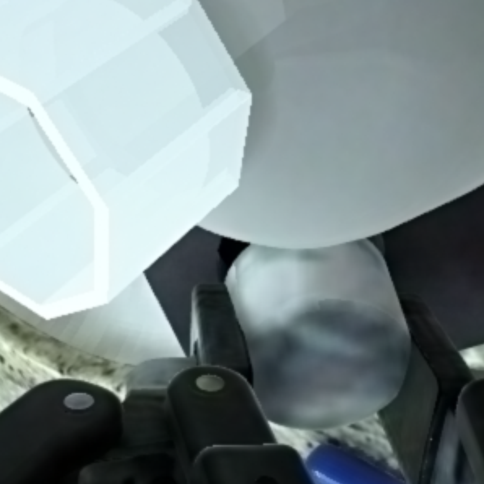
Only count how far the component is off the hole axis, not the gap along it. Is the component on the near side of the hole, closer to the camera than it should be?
Yes

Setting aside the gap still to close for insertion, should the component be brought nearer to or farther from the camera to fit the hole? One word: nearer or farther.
farther
